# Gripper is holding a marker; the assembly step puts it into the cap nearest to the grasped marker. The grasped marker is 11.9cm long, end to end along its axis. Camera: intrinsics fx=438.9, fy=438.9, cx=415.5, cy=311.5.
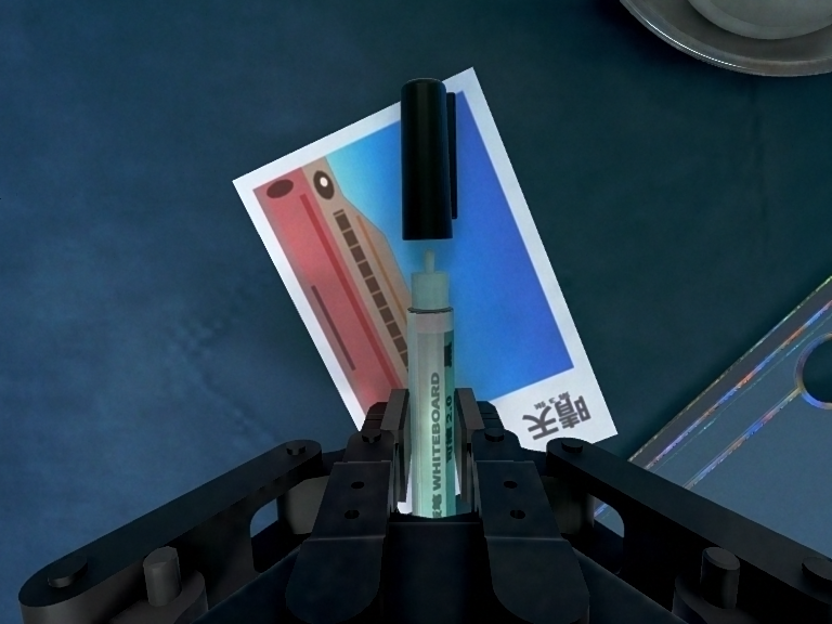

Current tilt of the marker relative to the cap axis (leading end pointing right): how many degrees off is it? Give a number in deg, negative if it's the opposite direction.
0.6
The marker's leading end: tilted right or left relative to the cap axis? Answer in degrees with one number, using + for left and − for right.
-0.6
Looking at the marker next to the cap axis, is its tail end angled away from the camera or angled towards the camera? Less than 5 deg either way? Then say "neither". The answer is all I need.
neither
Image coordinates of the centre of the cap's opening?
(427, 239)
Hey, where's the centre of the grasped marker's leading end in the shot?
(429, 248)
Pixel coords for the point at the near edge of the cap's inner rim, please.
(427, 239)
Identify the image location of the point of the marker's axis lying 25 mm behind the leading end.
(430, 323)
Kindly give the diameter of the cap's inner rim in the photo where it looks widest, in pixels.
43
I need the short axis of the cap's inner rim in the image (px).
1
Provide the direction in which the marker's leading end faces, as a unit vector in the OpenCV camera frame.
[-0.02, -0.98, -0.18]
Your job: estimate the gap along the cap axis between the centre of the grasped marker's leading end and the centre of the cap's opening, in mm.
3.1
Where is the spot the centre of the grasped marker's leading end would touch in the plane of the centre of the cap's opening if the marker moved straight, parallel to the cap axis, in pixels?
(428, 239)
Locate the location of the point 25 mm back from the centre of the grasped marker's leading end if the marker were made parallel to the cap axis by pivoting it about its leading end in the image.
(431, 323)
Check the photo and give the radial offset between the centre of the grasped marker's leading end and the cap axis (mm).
1.9
